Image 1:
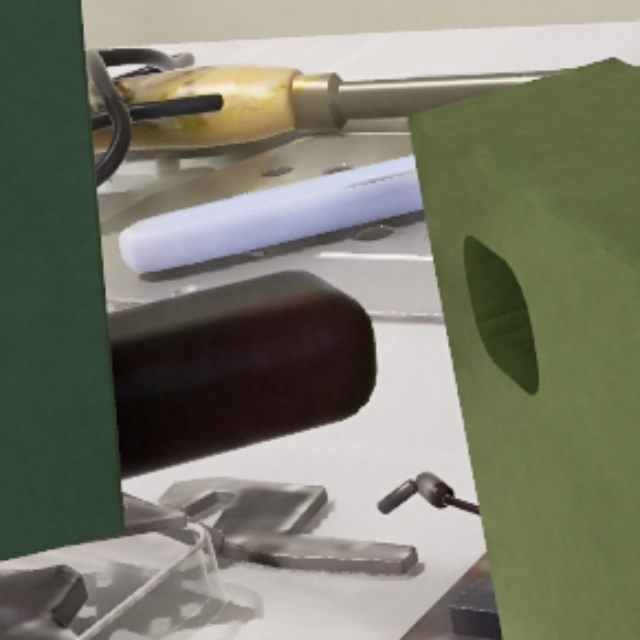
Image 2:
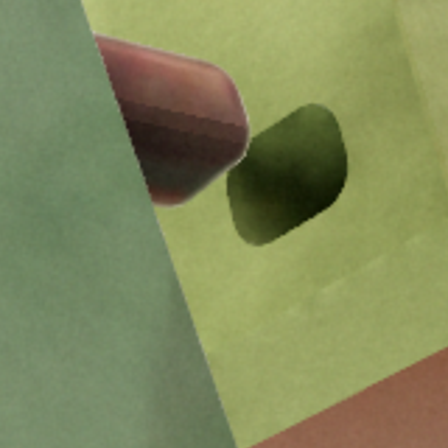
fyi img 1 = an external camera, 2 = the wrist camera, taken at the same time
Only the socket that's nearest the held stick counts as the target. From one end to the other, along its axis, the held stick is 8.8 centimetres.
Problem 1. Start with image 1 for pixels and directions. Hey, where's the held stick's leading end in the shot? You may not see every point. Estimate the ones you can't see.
[355, 333]
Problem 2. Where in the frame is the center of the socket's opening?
[500, 314]
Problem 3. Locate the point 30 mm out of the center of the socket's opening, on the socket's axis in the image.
[142, 426]
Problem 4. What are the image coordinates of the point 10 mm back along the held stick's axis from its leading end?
[239, 363]
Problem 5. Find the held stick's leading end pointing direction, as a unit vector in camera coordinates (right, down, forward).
[0.90, -0.24, 0.36]
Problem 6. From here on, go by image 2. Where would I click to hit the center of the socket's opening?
[285, 174]
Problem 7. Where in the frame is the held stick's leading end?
[214, 141]
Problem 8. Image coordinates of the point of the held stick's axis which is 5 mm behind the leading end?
[171, 132]
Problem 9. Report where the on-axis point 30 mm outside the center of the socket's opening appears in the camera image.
[48, 64]
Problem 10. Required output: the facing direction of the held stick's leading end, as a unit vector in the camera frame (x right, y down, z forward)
[0.79, 0.17, 0.59]
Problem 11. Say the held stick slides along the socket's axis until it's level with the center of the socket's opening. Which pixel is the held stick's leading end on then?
[299, 181]
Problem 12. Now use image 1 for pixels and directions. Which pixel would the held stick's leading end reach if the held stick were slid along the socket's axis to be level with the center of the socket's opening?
[490, 291]
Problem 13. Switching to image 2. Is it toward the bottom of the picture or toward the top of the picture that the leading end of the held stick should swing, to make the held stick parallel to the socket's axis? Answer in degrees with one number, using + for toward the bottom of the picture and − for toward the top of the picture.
10
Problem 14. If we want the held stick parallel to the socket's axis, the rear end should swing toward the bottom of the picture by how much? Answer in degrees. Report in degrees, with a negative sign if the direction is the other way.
-10
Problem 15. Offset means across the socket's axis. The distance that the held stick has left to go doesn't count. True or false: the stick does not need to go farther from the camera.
False
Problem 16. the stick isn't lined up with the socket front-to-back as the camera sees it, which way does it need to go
back, away from the camera
